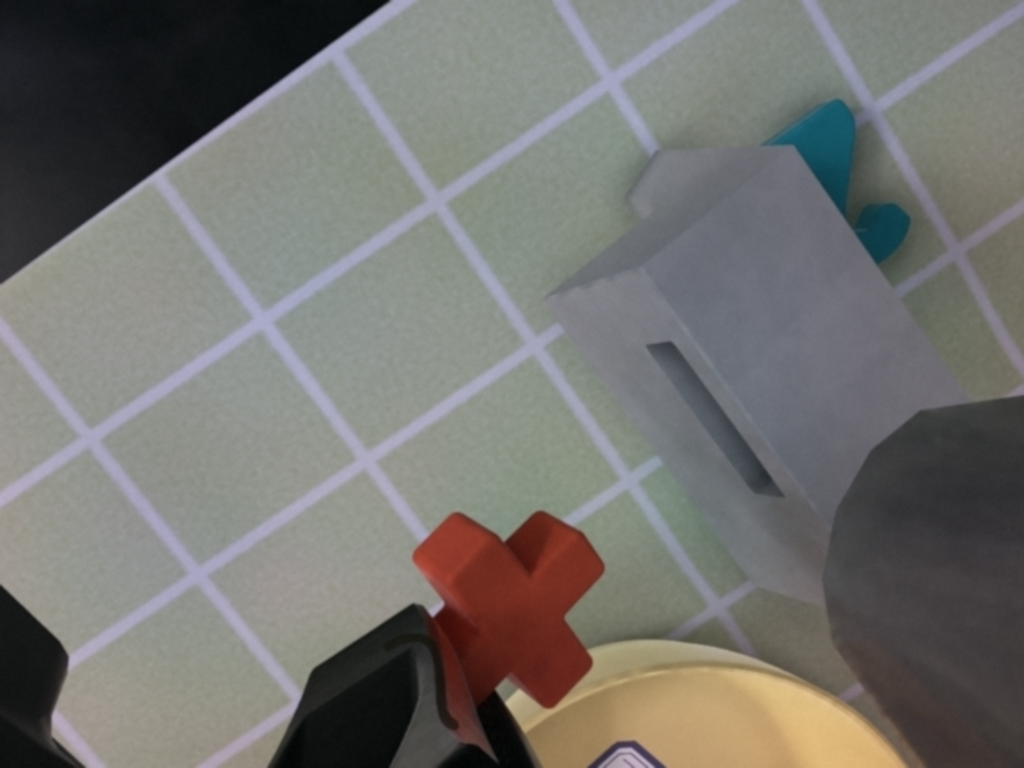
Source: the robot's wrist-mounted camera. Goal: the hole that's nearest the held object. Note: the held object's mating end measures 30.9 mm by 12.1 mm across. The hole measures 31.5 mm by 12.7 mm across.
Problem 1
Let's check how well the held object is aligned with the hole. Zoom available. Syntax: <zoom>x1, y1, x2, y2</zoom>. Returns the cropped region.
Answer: <zoom>360, 210, 830, 680</zoom>
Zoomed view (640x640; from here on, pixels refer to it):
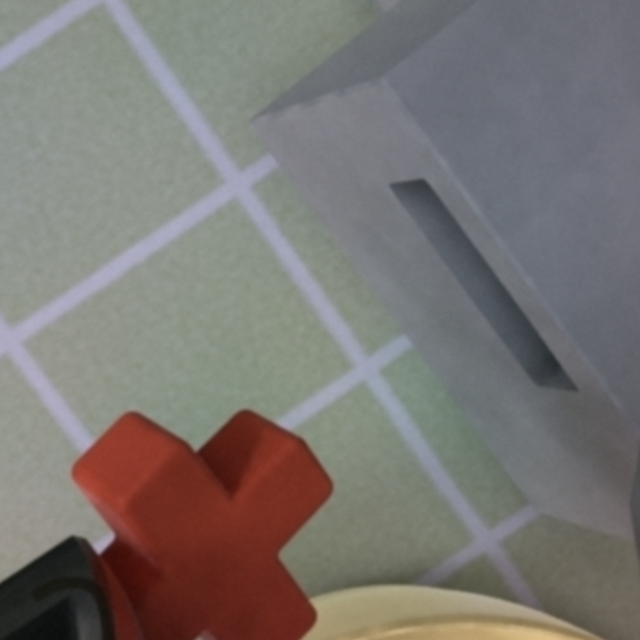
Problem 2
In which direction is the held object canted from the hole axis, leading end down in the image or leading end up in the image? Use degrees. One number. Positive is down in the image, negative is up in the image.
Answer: -6
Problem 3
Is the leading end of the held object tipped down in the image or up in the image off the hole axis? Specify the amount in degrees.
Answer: up, 6°
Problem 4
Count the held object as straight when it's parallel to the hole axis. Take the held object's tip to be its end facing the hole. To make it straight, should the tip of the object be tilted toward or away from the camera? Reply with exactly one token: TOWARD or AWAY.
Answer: TOWARD
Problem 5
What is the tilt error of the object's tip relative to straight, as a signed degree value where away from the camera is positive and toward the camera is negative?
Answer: +3°
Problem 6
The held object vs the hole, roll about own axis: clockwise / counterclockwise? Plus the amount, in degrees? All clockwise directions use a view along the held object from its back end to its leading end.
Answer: clockwise, 22°
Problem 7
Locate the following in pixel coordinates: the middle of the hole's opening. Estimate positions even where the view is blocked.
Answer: [482, 286]
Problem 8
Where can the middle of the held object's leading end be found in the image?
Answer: [292, 444]
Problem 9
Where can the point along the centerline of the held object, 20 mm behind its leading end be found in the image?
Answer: [171, 569]
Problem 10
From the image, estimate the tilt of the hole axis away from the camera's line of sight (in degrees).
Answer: 72°
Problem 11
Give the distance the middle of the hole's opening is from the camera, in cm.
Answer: 20.0 cm
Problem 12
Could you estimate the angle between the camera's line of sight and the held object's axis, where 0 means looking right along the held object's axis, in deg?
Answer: 78°
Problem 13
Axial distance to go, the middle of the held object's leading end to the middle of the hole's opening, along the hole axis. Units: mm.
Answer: 29.7 mm
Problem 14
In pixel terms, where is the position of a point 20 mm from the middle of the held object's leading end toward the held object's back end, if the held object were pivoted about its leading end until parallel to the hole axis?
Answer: [159, 556]
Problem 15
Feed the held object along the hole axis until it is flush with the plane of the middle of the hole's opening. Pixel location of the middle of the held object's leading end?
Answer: [479, 285]
